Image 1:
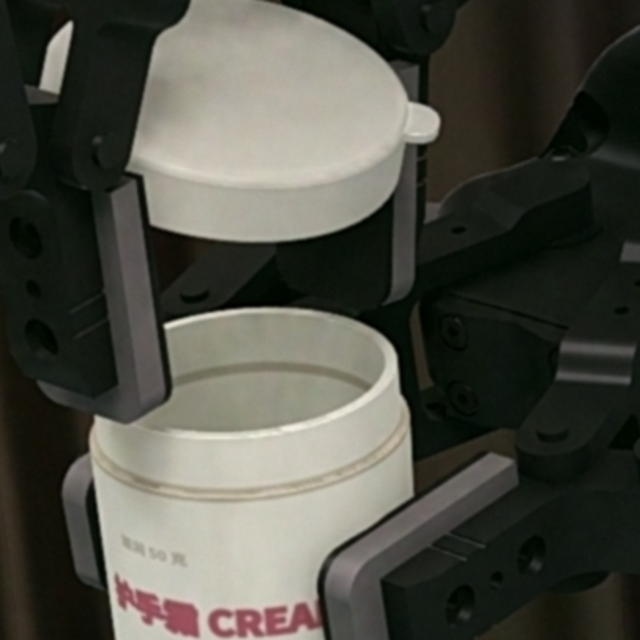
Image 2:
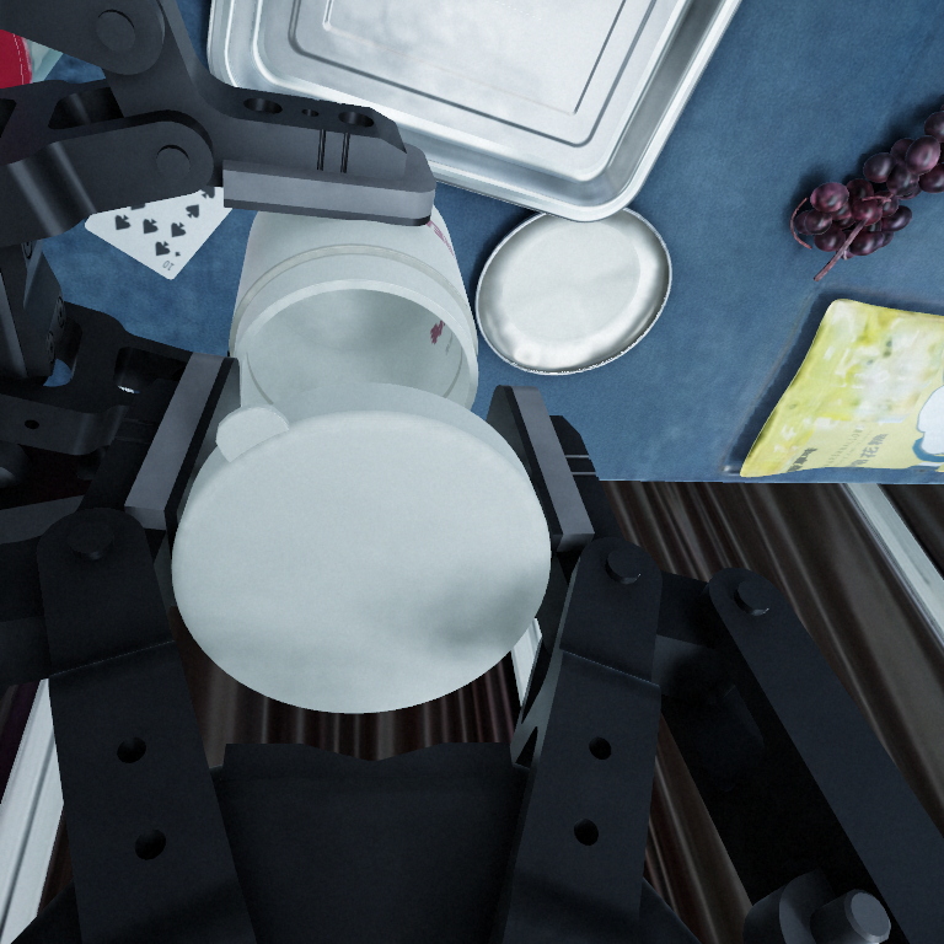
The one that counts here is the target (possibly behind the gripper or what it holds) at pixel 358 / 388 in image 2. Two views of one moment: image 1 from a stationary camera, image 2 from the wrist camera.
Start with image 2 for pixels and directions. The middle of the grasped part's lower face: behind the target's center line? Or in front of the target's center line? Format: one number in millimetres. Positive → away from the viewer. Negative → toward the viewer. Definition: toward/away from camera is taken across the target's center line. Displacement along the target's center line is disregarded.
0.5
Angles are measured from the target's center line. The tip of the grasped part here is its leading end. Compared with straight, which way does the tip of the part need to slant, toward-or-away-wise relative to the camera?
Toward the camera
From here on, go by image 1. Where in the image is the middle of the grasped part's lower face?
(217, 143)
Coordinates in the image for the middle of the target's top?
(243, 369)
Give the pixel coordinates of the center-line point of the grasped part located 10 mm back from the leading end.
(227, 84)
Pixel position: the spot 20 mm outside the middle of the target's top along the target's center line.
(231, 245)
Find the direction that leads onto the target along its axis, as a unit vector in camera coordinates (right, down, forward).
[0.09, 0.91, 0.41]
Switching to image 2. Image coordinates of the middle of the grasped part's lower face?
(367, 541)
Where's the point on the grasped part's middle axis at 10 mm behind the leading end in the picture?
(369, 583)
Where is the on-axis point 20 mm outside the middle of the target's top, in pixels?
(362, 464)
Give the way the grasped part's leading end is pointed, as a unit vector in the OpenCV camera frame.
[-0.15, -0.50, 0.85]
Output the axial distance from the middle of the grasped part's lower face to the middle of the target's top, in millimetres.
36.0 mm
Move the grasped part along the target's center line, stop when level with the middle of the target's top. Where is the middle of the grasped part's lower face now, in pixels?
(359, 390)
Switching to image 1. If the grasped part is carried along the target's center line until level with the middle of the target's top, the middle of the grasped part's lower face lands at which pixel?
(240, 369)
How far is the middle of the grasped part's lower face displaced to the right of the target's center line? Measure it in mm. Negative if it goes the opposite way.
-0.5
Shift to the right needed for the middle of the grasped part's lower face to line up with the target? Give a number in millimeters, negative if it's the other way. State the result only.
0.5
